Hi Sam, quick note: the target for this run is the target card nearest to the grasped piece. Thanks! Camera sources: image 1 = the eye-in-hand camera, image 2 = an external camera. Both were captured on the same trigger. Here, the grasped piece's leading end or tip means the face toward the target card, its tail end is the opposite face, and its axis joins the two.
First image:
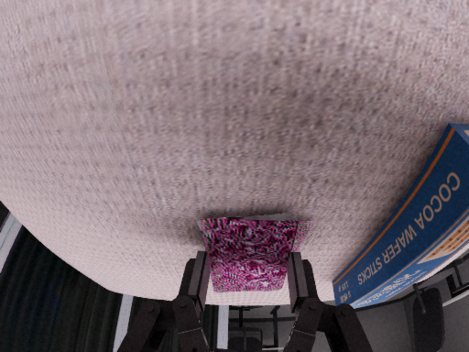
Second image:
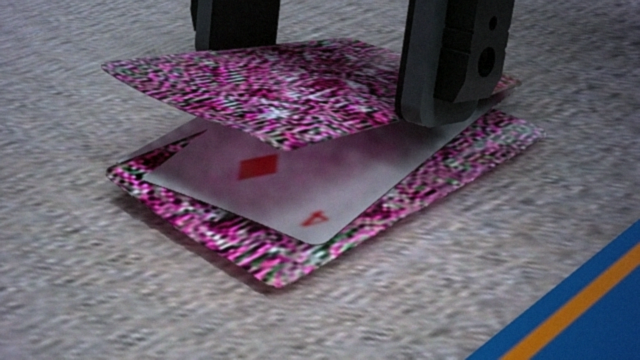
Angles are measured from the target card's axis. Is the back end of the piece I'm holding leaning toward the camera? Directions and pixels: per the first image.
Yes.
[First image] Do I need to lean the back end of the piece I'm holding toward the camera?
No.
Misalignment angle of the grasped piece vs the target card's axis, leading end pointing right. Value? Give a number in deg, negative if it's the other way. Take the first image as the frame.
-1
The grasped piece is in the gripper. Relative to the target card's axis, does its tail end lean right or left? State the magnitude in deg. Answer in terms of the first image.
Right, 1 deg
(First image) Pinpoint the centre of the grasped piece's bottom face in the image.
[249, 261]
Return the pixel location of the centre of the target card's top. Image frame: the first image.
[250, 250]
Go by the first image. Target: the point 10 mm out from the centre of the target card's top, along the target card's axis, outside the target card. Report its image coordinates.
[250, 263]
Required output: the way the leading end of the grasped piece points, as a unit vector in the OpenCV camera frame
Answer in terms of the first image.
[0.02, -0.56, 0.83]
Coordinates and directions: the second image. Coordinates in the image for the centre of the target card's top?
[327, 121]
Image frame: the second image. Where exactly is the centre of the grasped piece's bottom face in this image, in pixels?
[324, 86]
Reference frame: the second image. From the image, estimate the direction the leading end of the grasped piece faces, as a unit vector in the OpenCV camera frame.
[-0.11, 0.93, 0.35]
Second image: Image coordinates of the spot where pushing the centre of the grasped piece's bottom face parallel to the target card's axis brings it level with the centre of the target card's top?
[325, 120]
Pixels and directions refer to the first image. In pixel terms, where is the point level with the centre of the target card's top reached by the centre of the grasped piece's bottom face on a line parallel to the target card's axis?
[249, 250]
